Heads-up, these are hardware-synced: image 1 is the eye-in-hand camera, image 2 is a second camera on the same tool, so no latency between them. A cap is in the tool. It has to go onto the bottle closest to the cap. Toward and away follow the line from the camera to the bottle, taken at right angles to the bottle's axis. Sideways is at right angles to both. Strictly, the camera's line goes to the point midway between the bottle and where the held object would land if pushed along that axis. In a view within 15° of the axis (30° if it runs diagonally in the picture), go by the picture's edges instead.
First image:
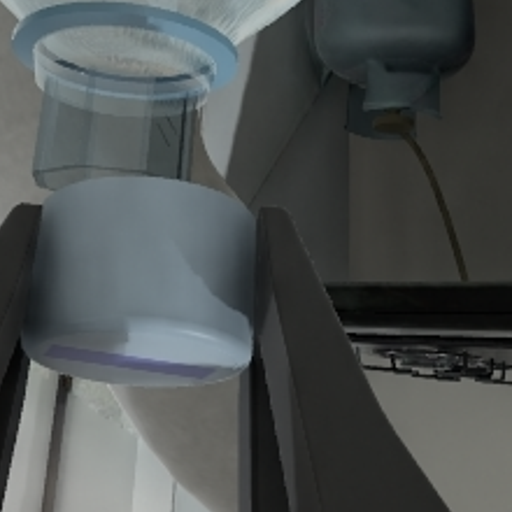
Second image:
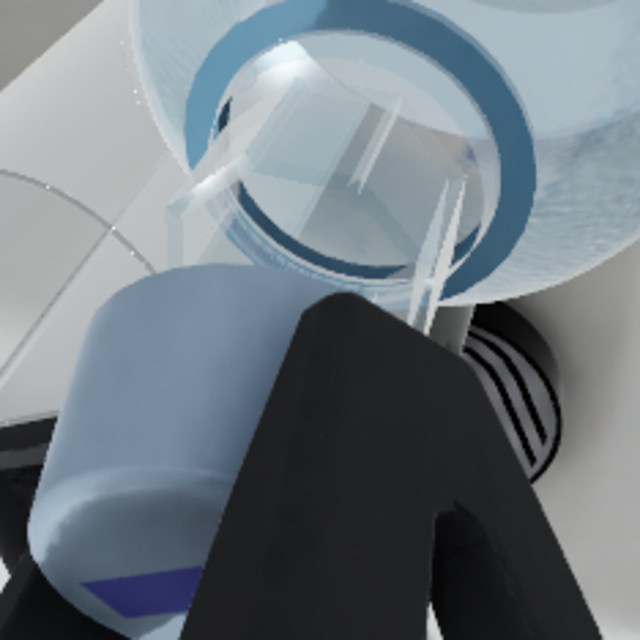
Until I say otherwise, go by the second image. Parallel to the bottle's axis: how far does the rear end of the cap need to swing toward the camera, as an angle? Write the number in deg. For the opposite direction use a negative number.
+6

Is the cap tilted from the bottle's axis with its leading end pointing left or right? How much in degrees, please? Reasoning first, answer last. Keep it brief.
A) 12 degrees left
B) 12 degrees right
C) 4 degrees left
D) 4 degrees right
Leading end at (257, 394)
10 mm back along its center line: (235, 501)
If it were straight, that would be at (213, 484)
The difference has a component of 27.4 px right
At about 13.88 px/mm, that's 27.4 / 13.88 = 2.0 mm
Its rear end leans asin(2.0 / 10) = 12° that way, so its leading end points left
Answer: A

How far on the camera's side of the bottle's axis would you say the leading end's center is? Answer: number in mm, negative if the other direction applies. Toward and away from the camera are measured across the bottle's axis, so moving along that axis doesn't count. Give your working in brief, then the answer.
The second image: leading end at (257, 394), bottle at (293, 282)
The first image: leading end at (148, 225), bottle at (111, 186)
Let g be the gap along the axis, d the offset away from the second image's camera, and s the offset to the right in the second image
s ≈ 1.4 mm
In the second image it looks 9.0 mm out along the axis: 0.64 g + 0.77 d - 0.01 s = 9.0
In the first image it looks 4.5 mm out along the axis: 0.98 g - 0.11 d - 0.19 s = 4.5
Solving: g = 5.7 mm, d = 7.0 mm
Answer: -7.0
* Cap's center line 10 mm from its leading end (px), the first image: (141, 300)
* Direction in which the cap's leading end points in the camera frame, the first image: [0.04, -0.83, 0.56]
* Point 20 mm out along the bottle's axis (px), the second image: (201, 462)
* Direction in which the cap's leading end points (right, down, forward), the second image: [0.15, -0.79, 0.60]
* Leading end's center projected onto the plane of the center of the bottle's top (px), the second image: (279, 348)
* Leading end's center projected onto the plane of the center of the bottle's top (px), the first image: (152, 183)

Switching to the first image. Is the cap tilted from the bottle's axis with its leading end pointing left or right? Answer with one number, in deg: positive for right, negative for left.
0
